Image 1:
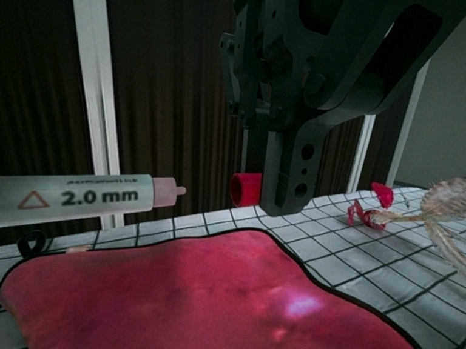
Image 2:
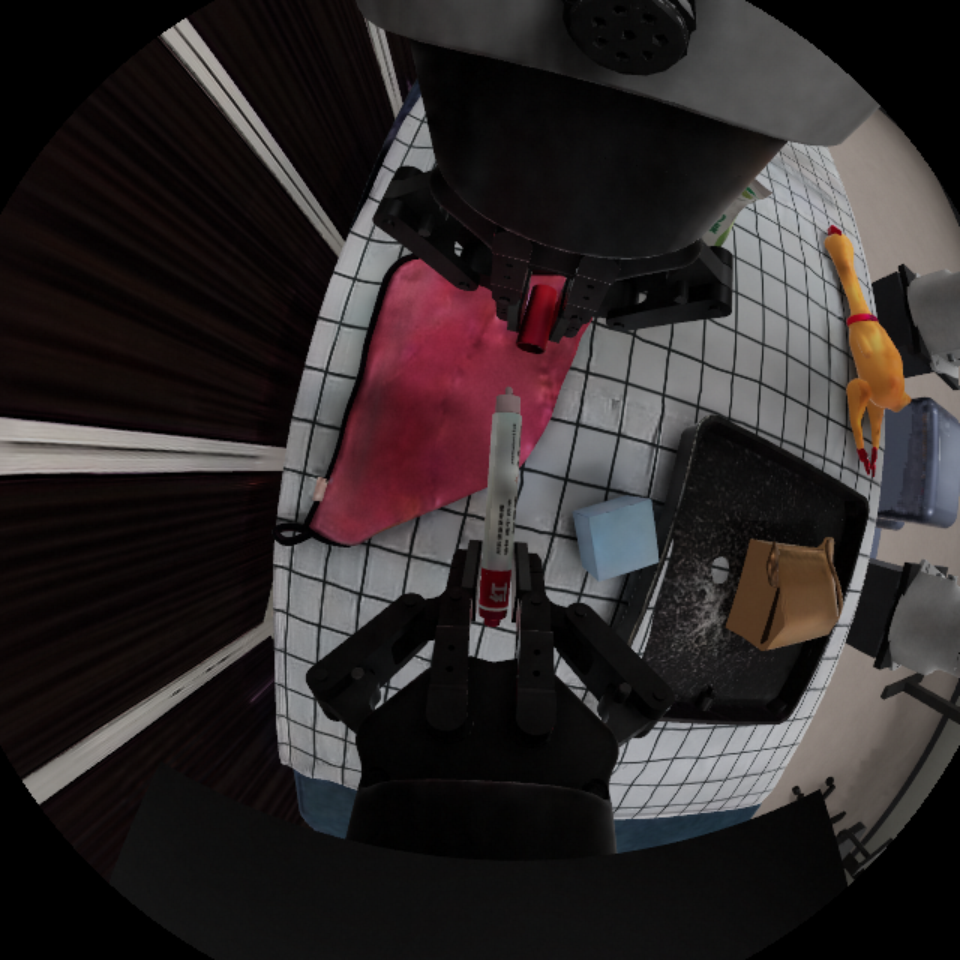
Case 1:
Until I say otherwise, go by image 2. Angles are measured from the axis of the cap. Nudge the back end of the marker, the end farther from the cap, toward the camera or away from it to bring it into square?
Away from it
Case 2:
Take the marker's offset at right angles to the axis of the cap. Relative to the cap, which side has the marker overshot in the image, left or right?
Left
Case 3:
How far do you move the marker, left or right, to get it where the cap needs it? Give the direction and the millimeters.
6 mm right
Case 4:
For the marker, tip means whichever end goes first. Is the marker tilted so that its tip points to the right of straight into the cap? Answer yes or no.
no
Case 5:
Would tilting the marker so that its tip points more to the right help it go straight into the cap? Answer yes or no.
yes
